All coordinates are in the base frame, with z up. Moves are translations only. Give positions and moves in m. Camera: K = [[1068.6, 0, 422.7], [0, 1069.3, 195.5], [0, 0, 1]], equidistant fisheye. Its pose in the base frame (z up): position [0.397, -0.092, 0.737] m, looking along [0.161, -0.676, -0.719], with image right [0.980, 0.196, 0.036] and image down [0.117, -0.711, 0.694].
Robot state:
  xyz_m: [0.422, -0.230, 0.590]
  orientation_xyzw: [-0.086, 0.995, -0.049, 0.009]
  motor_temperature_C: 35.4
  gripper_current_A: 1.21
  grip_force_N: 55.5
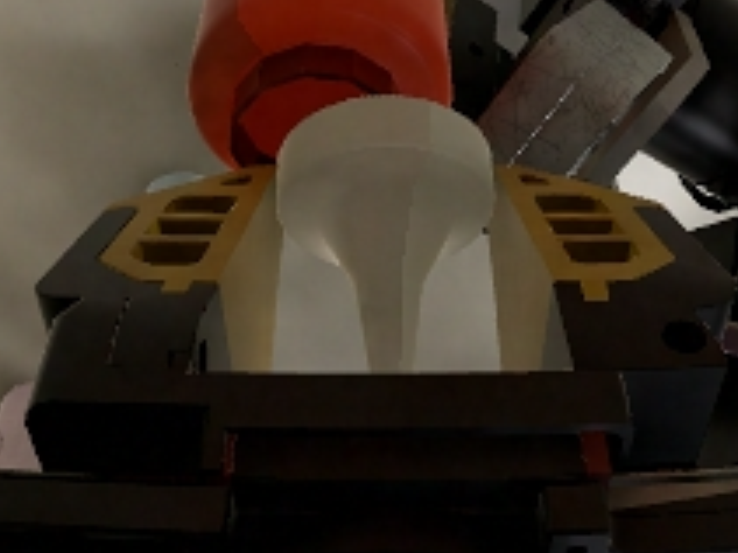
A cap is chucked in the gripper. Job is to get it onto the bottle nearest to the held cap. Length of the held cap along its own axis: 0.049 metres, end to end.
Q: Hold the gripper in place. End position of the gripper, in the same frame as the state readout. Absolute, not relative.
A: [0.422, -0.230, 0.590]
